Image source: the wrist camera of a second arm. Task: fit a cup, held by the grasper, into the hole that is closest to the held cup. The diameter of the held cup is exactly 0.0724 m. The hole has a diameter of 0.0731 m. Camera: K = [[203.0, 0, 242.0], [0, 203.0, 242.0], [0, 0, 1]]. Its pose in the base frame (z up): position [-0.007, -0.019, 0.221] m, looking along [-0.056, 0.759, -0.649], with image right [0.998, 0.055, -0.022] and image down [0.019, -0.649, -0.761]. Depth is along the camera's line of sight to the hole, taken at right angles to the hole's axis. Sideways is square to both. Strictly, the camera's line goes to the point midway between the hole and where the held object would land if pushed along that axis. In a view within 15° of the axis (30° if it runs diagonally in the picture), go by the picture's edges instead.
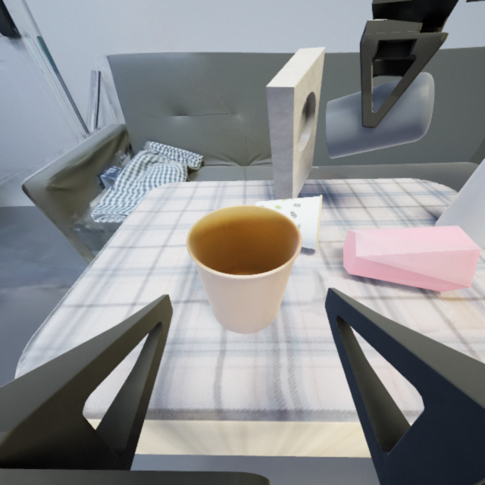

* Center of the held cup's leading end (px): (330, 131)
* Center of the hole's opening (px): (306, 123)
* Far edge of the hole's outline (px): (313, 124)
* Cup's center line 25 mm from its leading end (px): (350, 126)
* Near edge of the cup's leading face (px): (325, 131)
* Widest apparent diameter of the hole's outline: 61 px
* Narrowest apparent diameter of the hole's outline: 14 px
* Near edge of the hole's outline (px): (299, 122)
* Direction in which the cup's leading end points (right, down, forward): [-0.84, -0.02, 0.54]
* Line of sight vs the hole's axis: 74.7°
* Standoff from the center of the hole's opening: 33.1 mm
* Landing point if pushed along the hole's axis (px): (307, 129)
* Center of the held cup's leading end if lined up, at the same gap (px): (330, 125)
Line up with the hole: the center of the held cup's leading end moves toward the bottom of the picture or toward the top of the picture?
Up
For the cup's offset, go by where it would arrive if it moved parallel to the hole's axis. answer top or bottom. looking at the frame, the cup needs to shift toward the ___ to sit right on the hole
top
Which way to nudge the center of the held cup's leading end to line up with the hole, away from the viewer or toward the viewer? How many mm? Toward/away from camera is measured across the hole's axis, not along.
Unclear from this view: somewhere between 27.0 mm toward and 5.0 mm toward. I'd look again from closer, or from another side.
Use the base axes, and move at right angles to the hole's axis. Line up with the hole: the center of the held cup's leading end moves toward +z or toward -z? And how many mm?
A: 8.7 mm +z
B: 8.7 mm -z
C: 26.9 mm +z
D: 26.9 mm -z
A
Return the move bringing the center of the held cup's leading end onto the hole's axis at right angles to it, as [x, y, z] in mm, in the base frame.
[-3.6, -6.9, 8.7]
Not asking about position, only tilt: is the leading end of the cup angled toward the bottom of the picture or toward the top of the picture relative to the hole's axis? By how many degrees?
19.0° down
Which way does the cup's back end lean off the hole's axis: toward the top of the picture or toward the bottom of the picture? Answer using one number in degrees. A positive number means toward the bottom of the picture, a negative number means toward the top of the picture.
-19.0
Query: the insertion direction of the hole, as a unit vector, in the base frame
[-0.89, 0.47, 0.00]
